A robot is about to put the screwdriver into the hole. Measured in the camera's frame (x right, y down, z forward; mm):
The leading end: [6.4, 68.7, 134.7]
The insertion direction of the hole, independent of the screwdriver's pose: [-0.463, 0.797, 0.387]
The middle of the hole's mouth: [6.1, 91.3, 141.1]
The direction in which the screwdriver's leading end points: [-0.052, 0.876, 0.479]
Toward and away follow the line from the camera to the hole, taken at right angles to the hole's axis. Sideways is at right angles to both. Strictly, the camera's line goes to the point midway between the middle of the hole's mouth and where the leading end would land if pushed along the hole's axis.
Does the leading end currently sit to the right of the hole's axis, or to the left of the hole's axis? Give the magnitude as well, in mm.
left, 10.8 mm
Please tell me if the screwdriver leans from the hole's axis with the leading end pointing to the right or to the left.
right
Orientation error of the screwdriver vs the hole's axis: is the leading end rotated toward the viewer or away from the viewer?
away
